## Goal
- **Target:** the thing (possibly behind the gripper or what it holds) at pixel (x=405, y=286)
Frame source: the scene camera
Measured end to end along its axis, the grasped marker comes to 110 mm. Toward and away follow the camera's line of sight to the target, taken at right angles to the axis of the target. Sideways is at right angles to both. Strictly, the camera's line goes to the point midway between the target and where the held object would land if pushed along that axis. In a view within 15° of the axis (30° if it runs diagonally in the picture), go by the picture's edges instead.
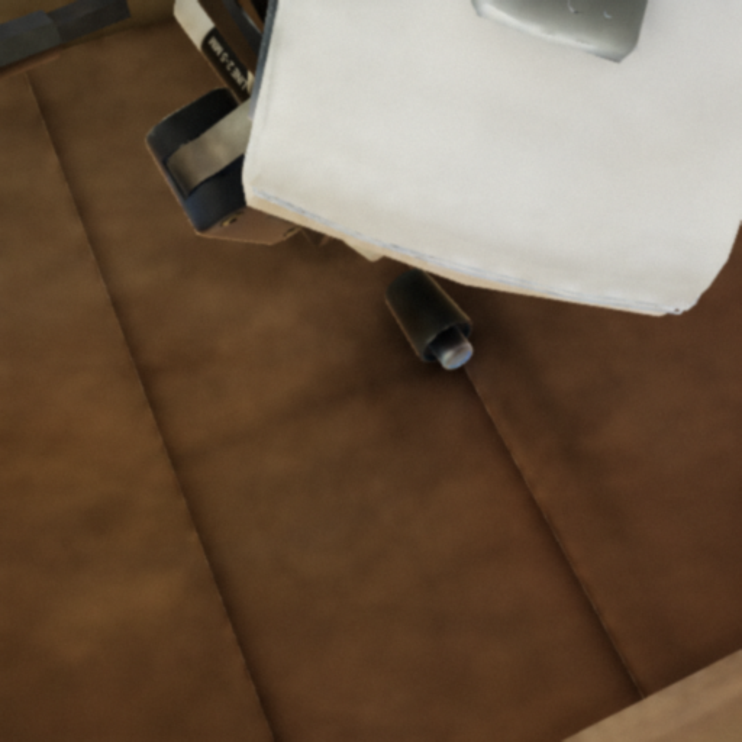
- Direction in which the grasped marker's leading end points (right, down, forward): [0.56, 0.80, -0.21]
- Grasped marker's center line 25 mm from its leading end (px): (336, 192)
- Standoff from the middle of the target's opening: 14 mm
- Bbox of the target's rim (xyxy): [385, 269, 425, 302]
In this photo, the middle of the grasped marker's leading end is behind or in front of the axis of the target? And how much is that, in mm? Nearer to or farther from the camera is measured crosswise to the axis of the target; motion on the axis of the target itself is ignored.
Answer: 0 mm
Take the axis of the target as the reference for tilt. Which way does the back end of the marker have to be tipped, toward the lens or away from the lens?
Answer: Away from the lens
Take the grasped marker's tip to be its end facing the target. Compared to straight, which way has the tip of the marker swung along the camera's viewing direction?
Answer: Away from the camera
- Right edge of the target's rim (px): (424, 271)
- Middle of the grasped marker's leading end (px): (380, 253)
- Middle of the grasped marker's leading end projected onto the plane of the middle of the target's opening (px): (405, 286)
